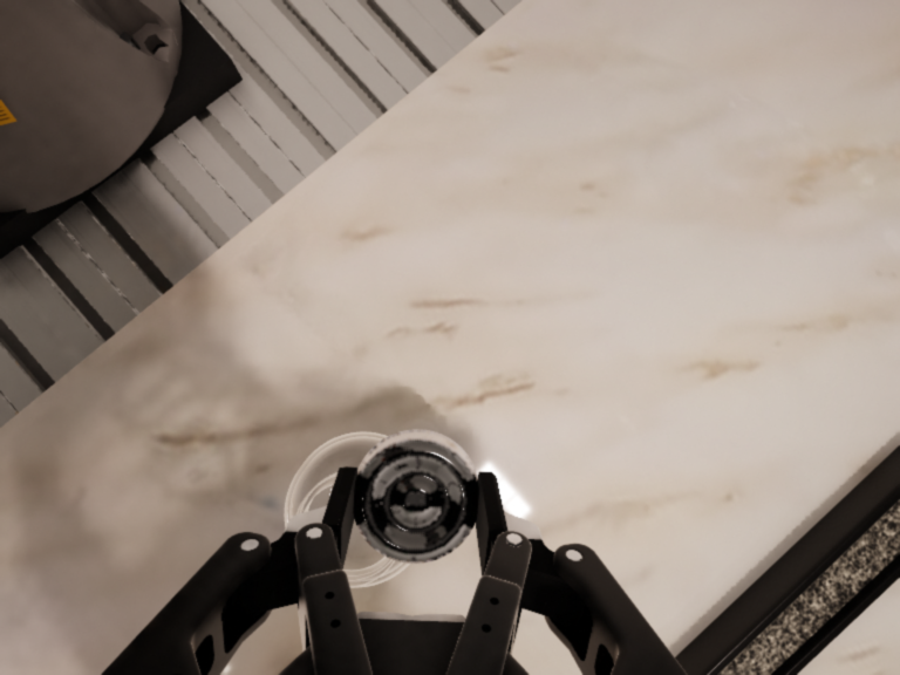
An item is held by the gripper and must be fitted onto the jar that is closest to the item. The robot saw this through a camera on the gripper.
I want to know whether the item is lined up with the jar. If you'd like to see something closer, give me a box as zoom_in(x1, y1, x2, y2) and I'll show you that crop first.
zoom_in(260, 265, 670, 675)
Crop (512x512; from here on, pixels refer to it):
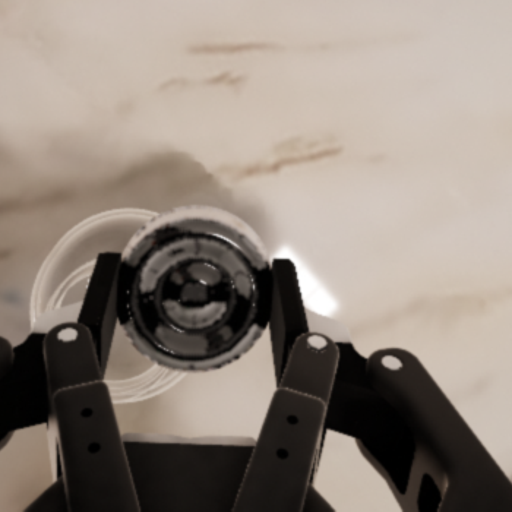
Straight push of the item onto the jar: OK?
No. Tilt the item's tail end 9° up in the image, pivoting on its leading end. Move the item 30 mm left and 19 mm down in the image. Then guide it straight on.
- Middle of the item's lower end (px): (195, 281)
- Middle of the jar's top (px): (110, 333)
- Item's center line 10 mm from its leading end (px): (195, 292)
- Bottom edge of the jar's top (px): (108, 405)
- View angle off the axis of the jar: 17°
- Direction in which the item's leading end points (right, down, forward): [-0.06, -0.05, 1.00]
